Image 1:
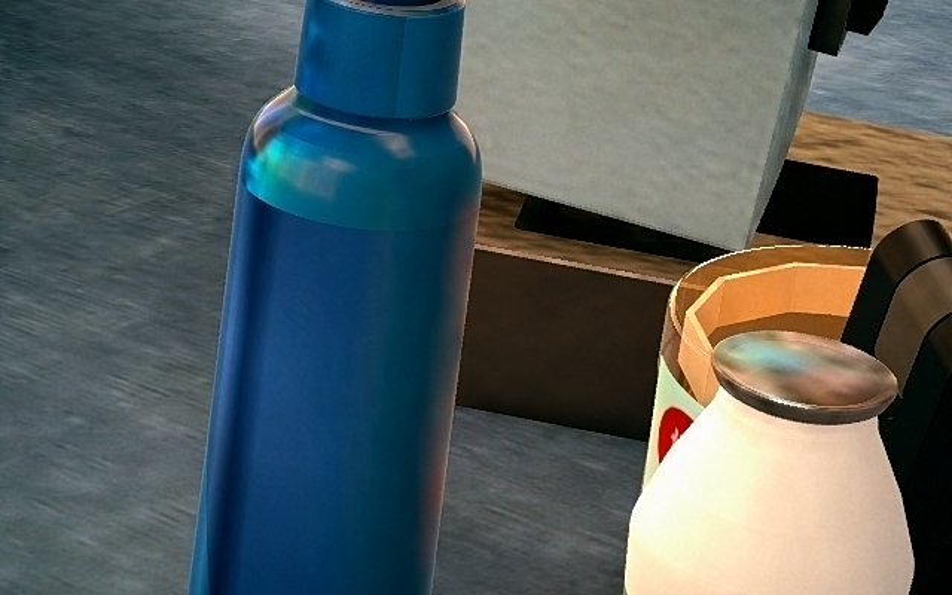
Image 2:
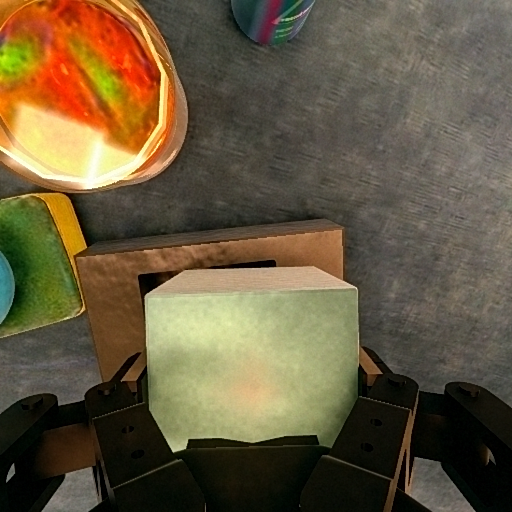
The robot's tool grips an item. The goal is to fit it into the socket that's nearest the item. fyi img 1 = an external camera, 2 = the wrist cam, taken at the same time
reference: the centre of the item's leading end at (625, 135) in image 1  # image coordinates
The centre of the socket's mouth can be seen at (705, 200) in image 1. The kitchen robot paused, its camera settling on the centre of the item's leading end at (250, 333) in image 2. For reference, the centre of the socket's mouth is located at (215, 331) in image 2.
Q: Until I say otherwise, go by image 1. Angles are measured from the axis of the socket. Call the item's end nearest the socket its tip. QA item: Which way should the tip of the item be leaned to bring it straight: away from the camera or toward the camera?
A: The tip should be leaned 11.6° toward the camera.

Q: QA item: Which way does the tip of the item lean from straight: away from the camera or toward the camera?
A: The tip leans 11.6° away from the camera.

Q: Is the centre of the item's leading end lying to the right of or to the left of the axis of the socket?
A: Left

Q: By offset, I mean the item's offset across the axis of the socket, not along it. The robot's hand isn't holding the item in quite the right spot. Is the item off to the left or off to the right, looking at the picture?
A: It's off to the left.

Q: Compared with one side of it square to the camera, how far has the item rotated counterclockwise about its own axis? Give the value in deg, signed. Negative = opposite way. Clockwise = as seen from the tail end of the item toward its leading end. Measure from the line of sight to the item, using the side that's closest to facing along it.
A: -6.9

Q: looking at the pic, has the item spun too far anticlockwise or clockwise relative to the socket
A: clockwise

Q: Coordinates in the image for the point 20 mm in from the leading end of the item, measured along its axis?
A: (642, 58)

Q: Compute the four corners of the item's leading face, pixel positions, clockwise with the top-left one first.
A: (515, 23), (806, 102), (748, 258), (430, 169)

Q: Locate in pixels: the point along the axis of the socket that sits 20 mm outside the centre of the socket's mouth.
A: (719, 117)

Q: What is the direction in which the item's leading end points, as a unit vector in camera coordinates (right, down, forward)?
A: [-0.15, 0.81, 0.56]

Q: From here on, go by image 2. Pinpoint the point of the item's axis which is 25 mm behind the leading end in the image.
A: (251, 349)

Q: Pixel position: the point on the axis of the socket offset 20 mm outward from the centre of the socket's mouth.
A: (214, 348)

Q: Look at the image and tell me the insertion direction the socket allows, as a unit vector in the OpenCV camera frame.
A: [-0.10, -0.24, 0.97]

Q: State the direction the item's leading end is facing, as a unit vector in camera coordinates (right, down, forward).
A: [-0.02, -0.05, 1.00]

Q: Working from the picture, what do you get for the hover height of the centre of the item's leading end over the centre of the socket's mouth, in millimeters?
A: 13

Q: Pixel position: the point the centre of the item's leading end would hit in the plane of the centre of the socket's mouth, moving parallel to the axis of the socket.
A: (249, 323)

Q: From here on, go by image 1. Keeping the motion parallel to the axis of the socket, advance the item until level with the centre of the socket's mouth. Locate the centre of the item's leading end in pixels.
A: (617, 188)

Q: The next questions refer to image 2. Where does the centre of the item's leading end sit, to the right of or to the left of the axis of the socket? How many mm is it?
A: 20 mm right

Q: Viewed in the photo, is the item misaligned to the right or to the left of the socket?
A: Right
